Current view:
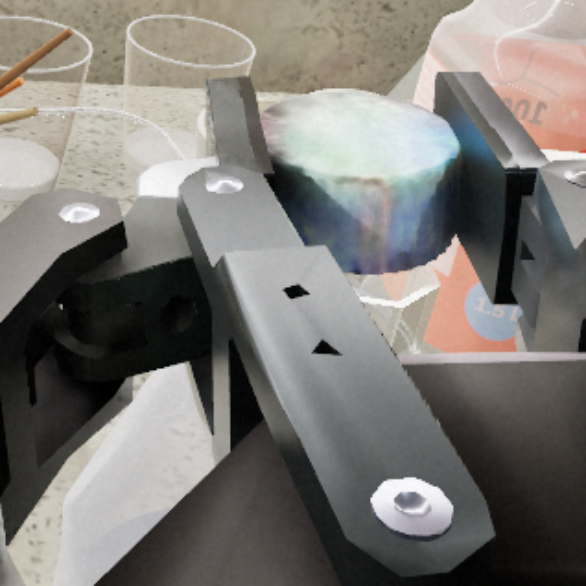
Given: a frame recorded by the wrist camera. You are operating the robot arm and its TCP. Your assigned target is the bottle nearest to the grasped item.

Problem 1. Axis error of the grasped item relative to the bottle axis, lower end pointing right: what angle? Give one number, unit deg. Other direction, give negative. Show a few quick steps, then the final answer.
Lower end at (348, 218)
10 mm back along its center line: (352, 164)
If it were straight, that would be at (362, 165)
The difference has a component of 10.6 px left
At about 6.38 px/mm, that's 10.6 / 6.38 = 1.7 mm
Its top leans asin(1.7 / 10) = 10° that way, so its lower end points right
Final answer: 10
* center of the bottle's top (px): (354, 253)
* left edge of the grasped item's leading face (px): (248, 202)
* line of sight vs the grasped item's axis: 60°
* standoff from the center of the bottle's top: 5.3 mm
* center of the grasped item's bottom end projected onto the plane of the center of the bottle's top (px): (341, 245)
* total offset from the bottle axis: 2.7 mm
